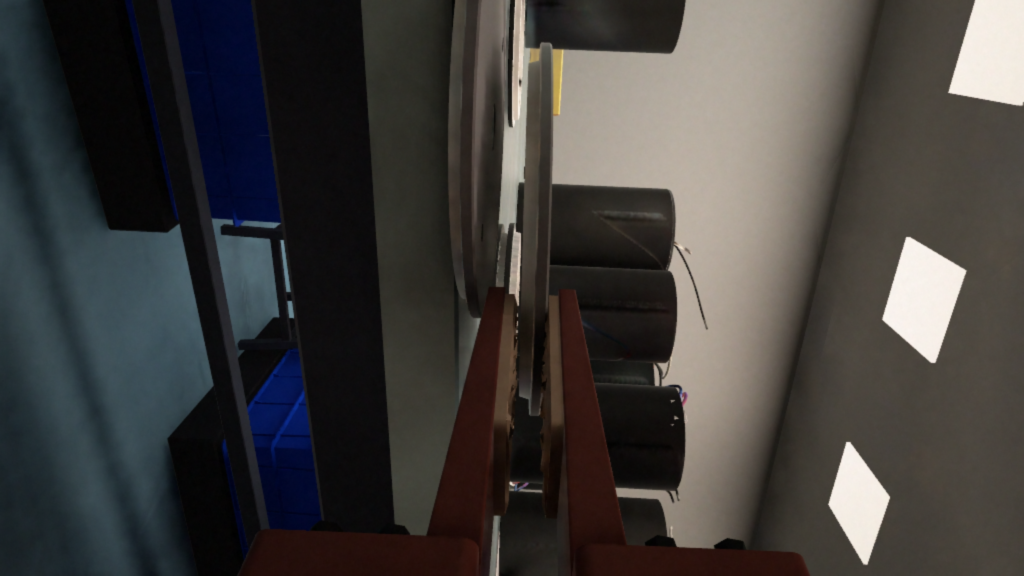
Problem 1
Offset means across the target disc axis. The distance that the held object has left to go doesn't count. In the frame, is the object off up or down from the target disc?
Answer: down
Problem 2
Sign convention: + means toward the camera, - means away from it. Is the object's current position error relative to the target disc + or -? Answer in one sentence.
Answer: The error is -.
